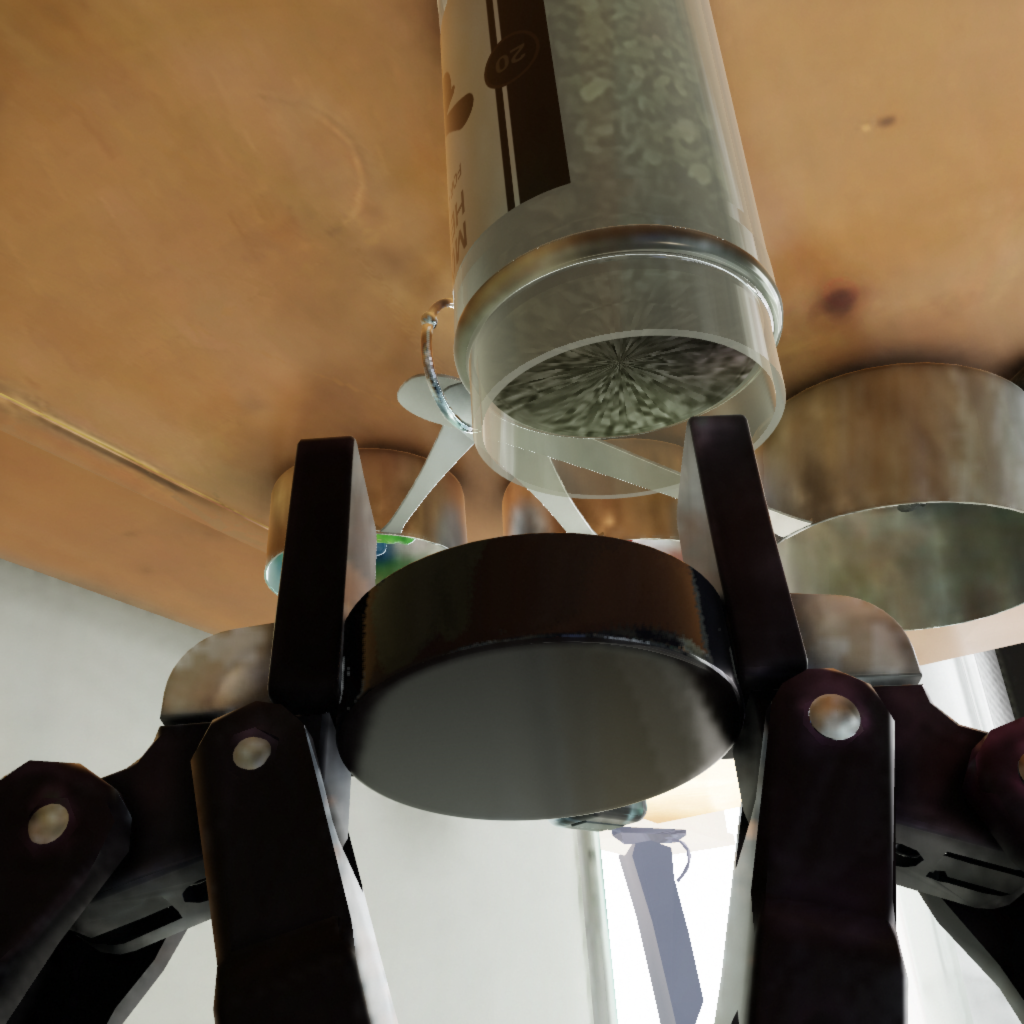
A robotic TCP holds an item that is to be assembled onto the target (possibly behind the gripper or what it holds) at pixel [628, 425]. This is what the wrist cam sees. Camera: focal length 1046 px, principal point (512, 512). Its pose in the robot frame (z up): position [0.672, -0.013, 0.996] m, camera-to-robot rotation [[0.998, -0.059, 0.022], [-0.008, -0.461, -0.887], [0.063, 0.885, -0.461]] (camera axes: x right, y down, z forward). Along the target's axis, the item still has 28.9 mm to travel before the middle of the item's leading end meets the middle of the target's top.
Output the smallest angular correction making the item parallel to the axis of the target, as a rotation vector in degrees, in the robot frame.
[10, 0, 0]
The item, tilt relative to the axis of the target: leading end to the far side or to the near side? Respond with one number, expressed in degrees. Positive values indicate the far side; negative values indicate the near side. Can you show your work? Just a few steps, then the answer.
Leading end at (533, 646)
10 mm back along its center line: (540, 724)
If it were straight, that would be at (540, 730)
The difference has a component of 4.6 px to the near side
At about 2.55 px/mm, that's 4.6 / 2.55 = 1.8 mm
Its tail end leans asin(1.8 / 10) = 10° that way, so its leading end points to the far side
Answer: 10
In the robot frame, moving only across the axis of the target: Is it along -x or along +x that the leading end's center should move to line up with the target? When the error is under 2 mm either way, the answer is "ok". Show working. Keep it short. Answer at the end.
Move right ≈ 14.3 mm, along [1.00, 0.10, 0.00]
Move to the far side ≈ 0.8 mm, along [0.10, -1.00, 0.00]
x: 14.3 × 1.0 + 0.8 × 0.1 = 14.4 mm
Answer: +x
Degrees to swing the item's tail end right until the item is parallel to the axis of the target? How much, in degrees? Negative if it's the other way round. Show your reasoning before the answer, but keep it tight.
Leading end at (533, 646)
10 mm back along its center line: (540, 724)
If it were straight, that would be at (540, 730)
The difference has a component of 1.6 px right
At about 9.0 px/mm, that's 1.6 / 9.0 = 0.2 mm
Its tail end leans asin(0.2 / 10) = 1° that way, so its leading end points left
Answer: -1
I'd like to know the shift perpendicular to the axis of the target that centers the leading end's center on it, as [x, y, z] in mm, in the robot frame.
[14.3, 0.6, 0.0]
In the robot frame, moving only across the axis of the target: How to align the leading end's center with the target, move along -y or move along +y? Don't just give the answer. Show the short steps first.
Move right ≈ 14.3 mm, along [1.00, 0.10, 0.00]
Move to the far side ≈ 0.8 mm, along [0.10, -1.00, 0.00]
y: 14.3 × 0.1 + 0.8 × -1.0 = 0.6 mm
Answer: +y
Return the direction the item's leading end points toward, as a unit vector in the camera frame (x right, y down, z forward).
[-0.06, -0.79, 0.61]
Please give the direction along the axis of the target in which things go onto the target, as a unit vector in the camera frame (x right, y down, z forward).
[-0.06, -0.89, 0.46]
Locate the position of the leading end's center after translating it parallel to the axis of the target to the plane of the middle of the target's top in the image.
(517, 434)
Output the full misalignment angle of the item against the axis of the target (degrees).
10
